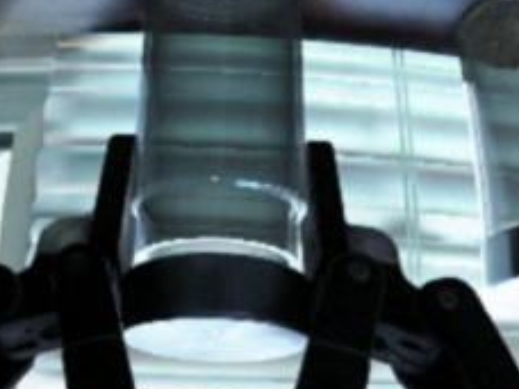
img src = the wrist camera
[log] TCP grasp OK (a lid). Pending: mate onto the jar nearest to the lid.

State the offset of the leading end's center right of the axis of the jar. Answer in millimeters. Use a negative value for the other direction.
0.4

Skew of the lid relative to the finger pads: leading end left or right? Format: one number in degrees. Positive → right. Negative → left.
0.2

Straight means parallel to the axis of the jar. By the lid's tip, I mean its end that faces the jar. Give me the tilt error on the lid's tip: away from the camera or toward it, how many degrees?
Away from the camera, 3.5°

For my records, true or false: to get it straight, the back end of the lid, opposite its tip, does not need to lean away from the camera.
False
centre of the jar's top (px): (215, 264)
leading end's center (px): (216, 286)
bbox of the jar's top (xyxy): [135, 237, 298, 285]
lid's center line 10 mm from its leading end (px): (215, 327)
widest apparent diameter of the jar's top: 163 px
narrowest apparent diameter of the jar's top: 47 px
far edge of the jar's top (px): (215, 285)

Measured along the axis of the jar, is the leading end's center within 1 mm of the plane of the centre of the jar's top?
no
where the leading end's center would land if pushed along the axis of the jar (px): (217, 265)
